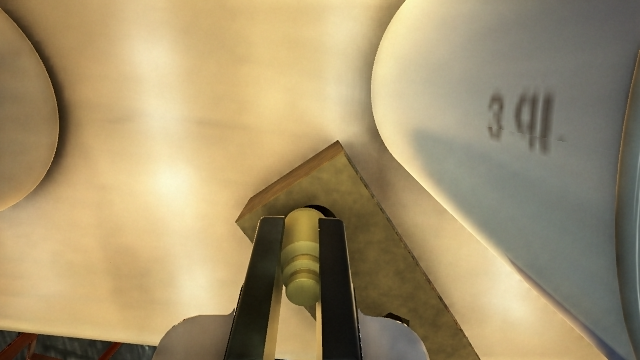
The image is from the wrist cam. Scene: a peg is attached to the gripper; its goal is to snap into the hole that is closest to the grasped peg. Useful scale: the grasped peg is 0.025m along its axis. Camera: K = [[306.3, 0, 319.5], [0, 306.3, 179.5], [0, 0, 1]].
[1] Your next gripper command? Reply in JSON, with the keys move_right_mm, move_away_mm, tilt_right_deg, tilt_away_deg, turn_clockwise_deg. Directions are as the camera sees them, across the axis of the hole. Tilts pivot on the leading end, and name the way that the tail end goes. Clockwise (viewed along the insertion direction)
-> {"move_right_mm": 2.5, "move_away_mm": 2.2, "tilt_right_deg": -1, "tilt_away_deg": -10, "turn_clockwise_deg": 0}
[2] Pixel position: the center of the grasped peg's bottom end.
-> [306, 225]
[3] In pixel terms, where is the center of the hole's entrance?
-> [314, 228]
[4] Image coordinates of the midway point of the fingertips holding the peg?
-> [302, 242]
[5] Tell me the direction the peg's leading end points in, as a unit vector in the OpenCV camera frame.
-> [-0.01, -0.45, 0.89]
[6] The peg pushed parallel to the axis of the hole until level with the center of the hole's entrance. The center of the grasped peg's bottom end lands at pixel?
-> [306, 221]
